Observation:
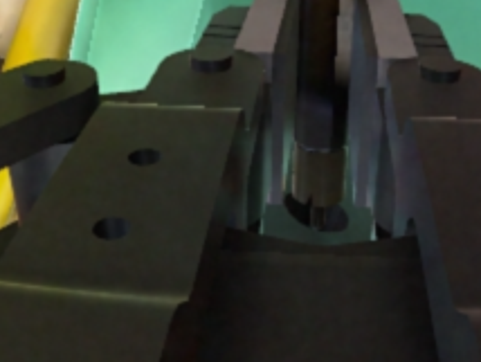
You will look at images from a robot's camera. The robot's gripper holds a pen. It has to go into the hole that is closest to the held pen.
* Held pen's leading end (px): (317, 229)
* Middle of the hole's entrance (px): (316, 211)
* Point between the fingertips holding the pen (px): (324, 52)
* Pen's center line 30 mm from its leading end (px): (324, 76)
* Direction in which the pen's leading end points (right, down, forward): [-0.05, 0.93, 0.36]
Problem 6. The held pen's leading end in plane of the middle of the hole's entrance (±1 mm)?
Yes
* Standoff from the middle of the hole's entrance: 0.8 mm
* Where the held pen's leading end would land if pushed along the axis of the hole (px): (315, 232)
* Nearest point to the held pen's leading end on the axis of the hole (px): (317, 208)
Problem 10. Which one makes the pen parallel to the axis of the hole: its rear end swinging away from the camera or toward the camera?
Toward
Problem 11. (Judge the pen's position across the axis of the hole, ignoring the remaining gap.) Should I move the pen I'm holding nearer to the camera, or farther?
I should move it farther.
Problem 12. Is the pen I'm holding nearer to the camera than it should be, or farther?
It's nearer than it should be.
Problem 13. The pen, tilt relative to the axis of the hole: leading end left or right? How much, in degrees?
Right, 16 degrees
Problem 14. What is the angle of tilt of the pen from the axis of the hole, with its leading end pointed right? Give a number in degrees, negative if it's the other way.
+16
